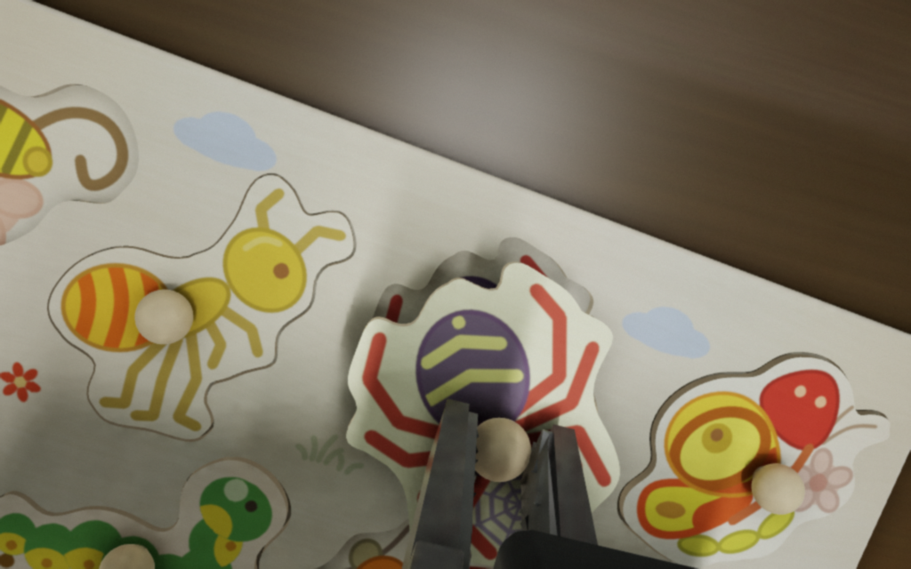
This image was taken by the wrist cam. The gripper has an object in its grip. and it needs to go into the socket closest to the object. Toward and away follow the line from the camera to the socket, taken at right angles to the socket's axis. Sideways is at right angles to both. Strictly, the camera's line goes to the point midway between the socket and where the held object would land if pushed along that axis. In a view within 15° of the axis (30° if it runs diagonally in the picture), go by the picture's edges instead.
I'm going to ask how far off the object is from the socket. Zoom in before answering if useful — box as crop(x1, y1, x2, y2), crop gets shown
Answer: crop(180, 19, 730, 569)
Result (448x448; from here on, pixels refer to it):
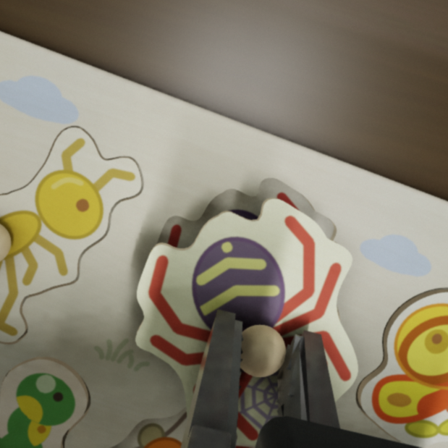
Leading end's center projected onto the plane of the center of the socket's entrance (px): [240, 291]
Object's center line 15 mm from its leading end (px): [259, 339]
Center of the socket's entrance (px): [252, 285]
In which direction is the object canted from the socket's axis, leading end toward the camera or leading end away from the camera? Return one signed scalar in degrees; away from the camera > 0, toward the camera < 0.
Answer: 3
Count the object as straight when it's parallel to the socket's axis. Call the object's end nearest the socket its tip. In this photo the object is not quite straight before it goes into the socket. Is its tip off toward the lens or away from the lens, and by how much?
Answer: Away from the lens, 3°
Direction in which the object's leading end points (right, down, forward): [-0.06, -0.11, 0.99]
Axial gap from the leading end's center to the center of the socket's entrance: 29.8 mm
